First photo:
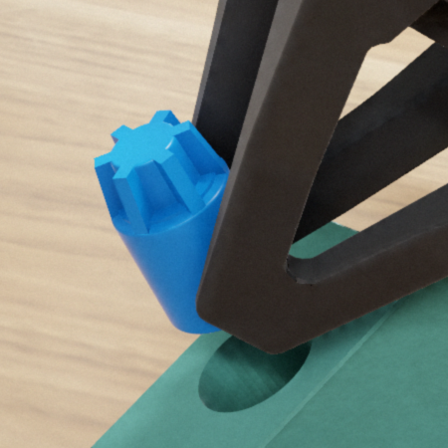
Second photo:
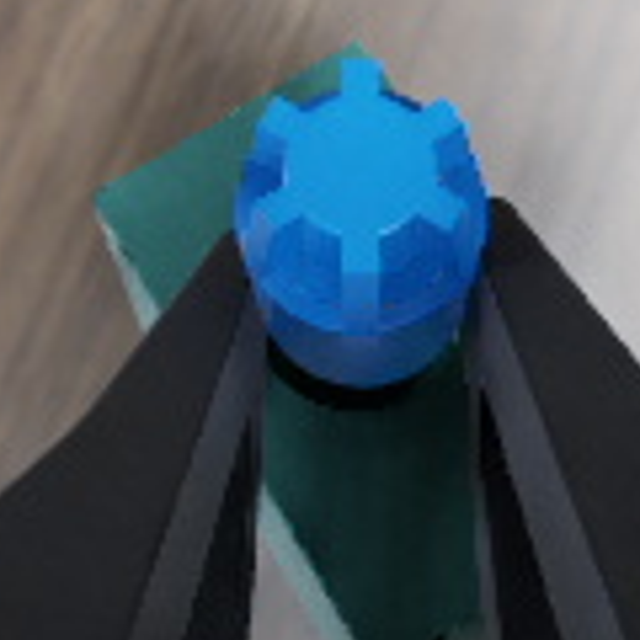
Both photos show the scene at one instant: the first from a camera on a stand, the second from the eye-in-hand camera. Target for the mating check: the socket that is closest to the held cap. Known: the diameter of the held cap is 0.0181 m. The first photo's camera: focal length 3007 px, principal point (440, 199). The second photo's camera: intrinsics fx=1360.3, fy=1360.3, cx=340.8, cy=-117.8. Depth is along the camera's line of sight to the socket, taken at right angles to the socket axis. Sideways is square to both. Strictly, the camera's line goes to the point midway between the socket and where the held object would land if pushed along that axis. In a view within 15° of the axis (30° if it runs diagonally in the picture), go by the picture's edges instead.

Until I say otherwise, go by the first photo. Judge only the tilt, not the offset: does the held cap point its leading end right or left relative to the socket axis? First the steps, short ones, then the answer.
Leading end at (224, 293)
20 mm back along its center line: (167, 190)
If it were straight, that would be at (152, 197)
The difference has a component of 16.1 px right
At about 7.08 px/mm, that's 16.1 / 7.08 = 2.3 mm
Its rear end leans asin(2.3 / 20) = 7° that way, so its leading end points left
So: Left

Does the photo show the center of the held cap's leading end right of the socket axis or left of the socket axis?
Right
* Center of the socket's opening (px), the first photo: (255, 362)
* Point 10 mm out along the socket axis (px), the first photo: (220, 316)
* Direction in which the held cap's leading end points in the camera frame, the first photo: [0.37, 0.75, 0.55]
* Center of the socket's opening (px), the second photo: (356, 304)
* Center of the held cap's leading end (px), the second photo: (361, 277)
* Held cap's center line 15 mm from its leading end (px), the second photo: (360, 223)
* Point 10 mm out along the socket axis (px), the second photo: (355, 261)
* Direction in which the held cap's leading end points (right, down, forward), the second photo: [0.02, 0.52, 0.86]
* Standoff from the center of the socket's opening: 12.9 mm
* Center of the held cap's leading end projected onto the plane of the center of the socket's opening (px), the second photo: (363, 331)
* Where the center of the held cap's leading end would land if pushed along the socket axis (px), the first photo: (269, 352)
